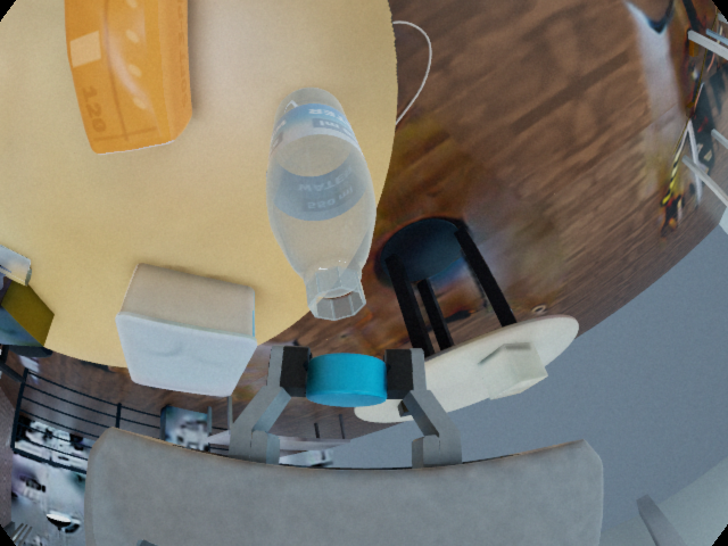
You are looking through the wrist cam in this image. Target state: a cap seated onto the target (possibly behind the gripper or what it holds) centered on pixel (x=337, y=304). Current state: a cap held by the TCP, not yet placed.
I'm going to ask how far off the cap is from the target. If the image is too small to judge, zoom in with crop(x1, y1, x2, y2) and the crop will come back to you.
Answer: crop(260, 260, 430, 430)
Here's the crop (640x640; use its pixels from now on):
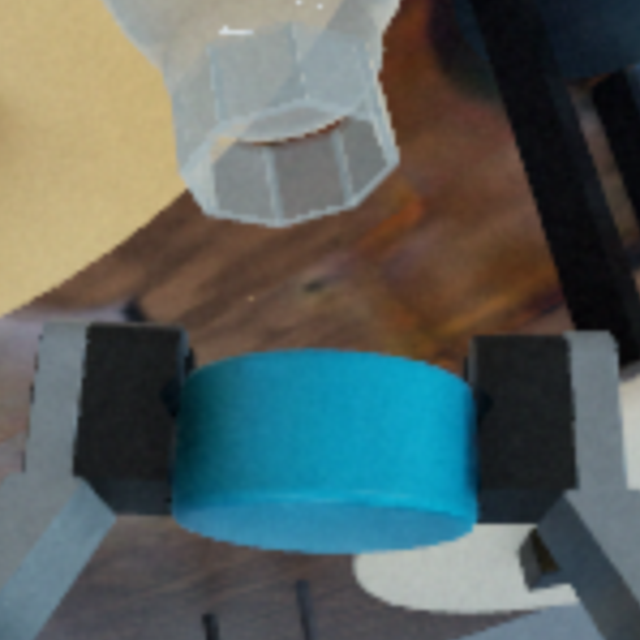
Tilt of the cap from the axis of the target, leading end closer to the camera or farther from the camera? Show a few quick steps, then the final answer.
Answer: If it were straight, the cap would be seen about 67° from end-on
It's seen about 73° from end-on
Its rear end leans 73 - 67 = 6° farther from the camera, so its leading end points closer to the camera
=> Closer
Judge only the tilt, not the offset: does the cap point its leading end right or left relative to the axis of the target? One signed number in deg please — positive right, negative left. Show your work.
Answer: Leading end at [327, 392]
10 mm back along its center line: [324, 484]
If it were straight, that would be at [344, 480]
The difference has a component of 20.3 px left
At about 9.82 px/mm, that's 20.3 / 9.82 = 2.1 mm
Its rear end leans asin(2.1 / 10) = 12° that way, so its leading end points right
=> 12
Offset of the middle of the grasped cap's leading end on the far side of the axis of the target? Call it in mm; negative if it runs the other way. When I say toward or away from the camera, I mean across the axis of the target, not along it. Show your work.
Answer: Leading end at [327, 392], target at [290, 167]
Gap along the axis ≈ 26.3 mm
Pushed straight on, it lands at [289, 187]
Its miss has a component of 19.5 px farther from the camera
Scale that way ≈ 4.76 px/mm
Offset = 19.5 / 4.76 = 4.1 mm
=> 4.1
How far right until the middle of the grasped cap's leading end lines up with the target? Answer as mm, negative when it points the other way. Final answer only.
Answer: 0.5
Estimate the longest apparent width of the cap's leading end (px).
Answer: 295 px
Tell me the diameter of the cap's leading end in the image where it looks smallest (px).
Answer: 86 px
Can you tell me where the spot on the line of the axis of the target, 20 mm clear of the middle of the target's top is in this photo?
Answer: [319, 323]
